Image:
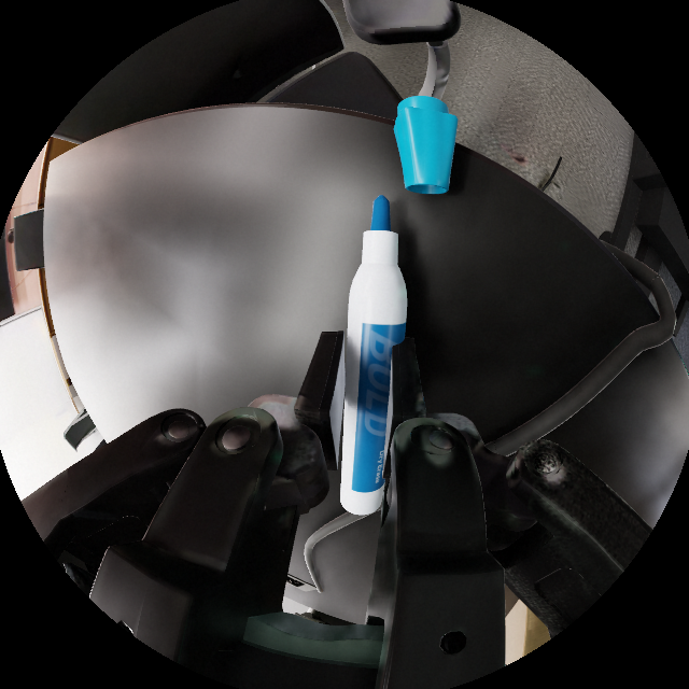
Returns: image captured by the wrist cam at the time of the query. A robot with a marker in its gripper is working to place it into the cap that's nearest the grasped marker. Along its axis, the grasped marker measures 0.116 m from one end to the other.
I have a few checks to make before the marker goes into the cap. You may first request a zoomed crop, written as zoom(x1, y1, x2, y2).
zoom(280, 130, 490, 340)
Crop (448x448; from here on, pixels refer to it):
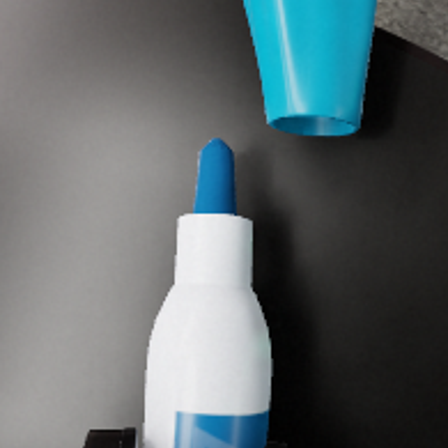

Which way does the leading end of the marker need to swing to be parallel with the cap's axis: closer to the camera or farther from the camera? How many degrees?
7.3° closer

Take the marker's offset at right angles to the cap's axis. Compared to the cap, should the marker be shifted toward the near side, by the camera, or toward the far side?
Toward the near side, 2.9 mm.
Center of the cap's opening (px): [313, 126]
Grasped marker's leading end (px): [217, 140]
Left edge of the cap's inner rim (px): [272, 123]
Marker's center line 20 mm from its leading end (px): [213, 277]
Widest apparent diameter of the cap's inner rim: 82 px
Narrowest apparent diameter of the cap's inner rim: 19 px
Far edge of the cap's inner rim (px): [310, 135]
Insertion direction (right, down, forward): [0.00, -0.92, -0.38]
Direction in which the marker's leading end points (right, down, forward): [0.03, -0.96, -0.26]
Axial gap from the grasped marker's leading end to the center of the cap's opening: 2.0 mm
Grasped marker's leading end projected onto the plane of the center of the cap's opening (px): [217, 126]
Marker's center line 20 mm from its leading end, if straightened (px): [215, 277]
